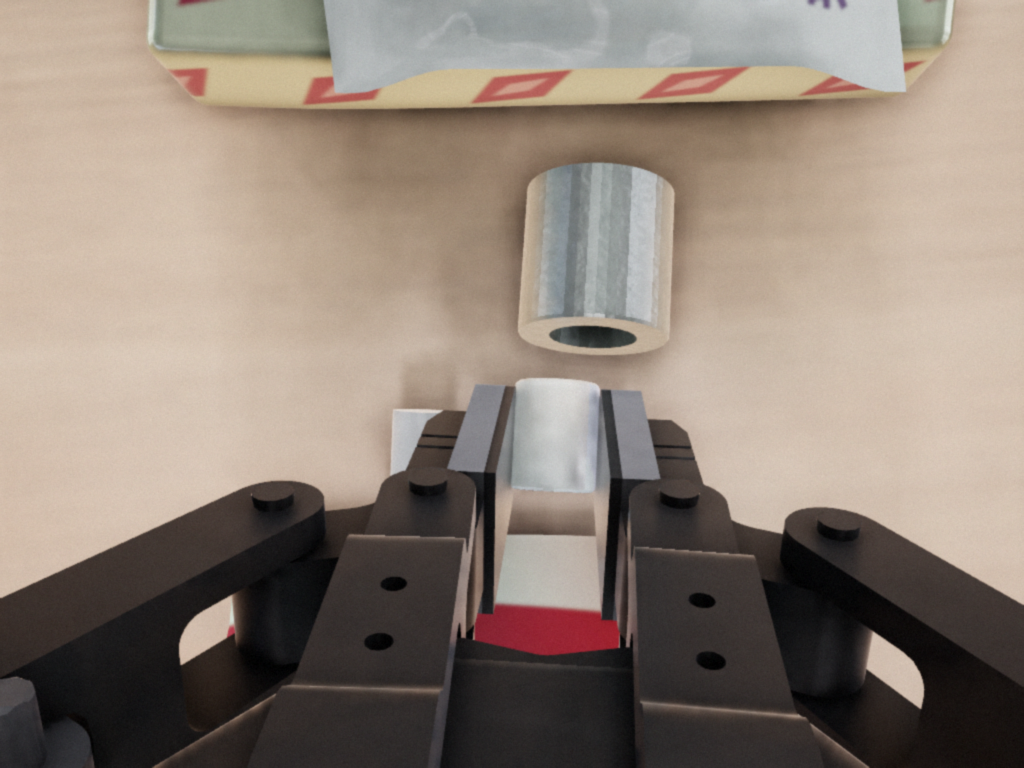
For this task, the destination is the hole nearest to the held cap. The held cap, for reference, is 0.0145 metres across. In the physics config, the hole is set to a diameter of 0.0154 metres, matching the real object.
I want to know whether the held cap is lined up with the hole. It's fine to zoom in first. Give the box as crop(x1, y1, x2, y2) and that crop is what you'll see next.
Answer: crop(400, 290, 690, 580)
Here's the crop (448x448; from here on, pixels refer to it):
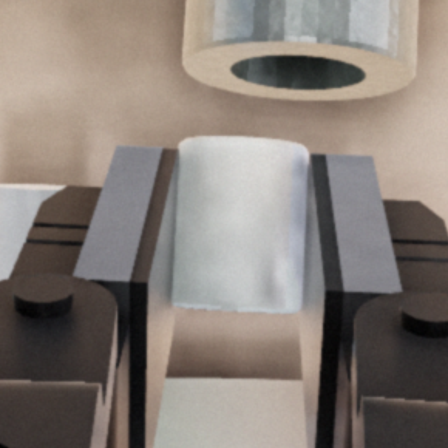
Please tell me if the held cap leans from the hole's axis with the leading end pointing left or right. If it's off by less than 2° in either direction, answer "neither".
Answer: neither
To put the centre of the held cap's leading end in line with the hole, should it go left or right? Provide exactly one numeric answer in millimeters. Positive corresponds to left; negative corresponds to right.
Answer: -5.6
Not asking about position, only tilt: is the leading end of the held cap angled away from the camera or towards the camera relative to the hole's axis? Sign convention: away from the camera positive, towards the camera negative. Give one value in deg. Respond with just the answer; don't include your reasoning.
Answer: -6
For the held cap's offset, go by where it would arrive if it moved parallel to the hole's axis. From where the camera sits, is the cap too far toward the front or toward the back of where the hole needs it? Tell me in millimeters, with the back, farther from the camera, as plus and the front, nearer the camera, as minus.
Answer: -3.0 mm
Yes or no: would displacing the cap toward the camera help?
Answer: No
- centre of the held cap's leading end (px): [243, 142]
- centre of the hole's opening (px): [297, 73]
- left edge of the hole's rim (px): [229, 69]
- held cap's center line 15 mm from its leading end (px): [236, 277]
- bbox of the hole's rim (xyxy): [229, 54, 365, 89]
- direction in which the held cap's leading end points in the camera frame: [0.05, -0.99, 0.09]
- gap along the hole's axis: 9.1 mm
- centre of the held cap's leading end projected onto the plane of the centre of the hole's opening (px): [248, 63]
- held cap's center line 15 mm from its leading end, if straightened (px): [235, 276]
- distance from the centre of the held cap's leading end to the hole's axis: 6.4 mm
